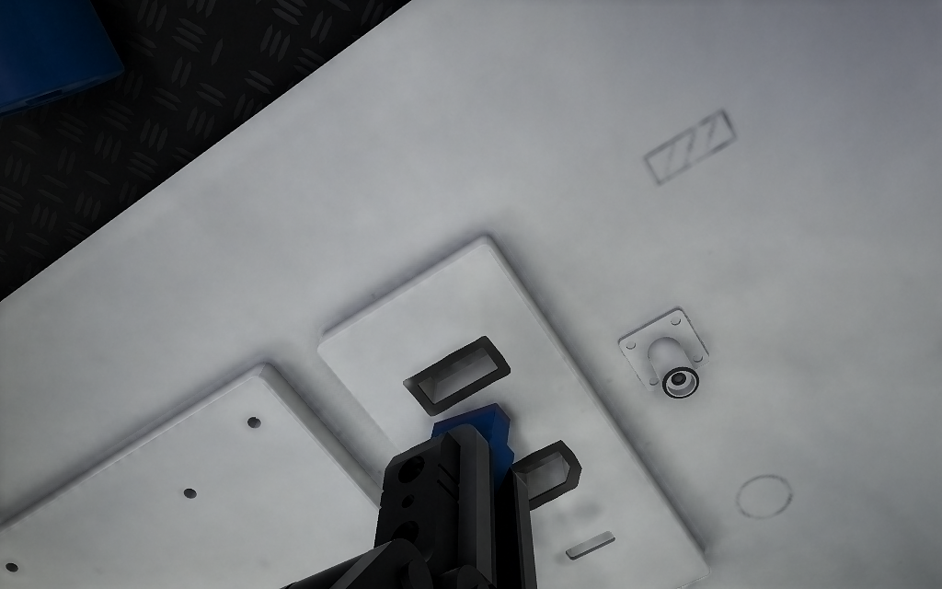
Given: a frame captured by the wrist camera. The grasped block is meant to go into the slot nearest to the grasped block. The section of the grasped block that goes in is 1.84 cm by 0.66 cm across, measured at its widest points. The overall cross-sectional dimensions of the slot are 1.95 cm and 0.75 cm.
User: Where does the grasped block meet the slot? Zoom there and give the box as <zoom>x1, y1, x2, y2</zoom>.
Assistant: <zoom>370, 320, 550, 500</zoom>
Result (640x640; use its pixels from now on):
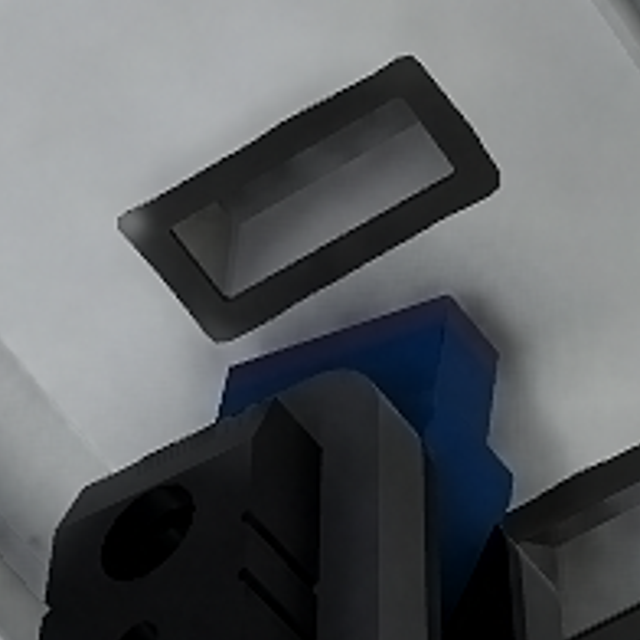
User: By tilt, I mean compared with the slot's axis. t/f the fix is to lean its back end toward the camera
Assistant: true
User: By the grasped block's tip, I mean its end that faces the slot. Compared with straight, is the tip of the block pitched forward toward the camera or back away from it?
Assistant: The tip is pitched forward toward the camera.
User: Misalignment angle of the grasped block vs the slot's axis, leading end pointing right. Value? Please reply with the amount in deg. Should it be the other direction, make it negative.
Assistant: 7
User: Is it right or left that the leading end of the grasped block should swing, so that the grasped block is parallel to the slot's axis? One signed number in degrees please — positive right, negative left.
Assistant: -7
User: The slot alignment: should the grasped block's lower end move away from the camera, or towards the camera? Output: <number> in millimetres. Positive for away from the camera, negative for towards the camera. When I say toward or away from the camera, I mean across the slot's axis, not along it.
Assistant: -9.8
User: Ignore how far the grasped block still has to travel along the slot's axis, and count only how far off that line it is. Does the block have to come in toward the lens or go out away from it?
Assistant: in
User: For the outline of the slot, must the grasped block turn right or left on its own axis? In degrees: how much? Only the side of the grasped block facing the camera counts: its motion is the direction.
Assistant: 1° left
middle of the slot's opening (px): [312, 202]
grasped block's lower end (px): [361, 360]
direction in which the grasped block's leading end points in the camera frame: [0.14, -0.63, 0.76]
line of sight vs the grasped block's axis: 51°
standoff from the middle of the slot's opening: 4.2 mm
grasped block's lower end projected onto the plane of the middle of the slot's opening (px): [362, 326]
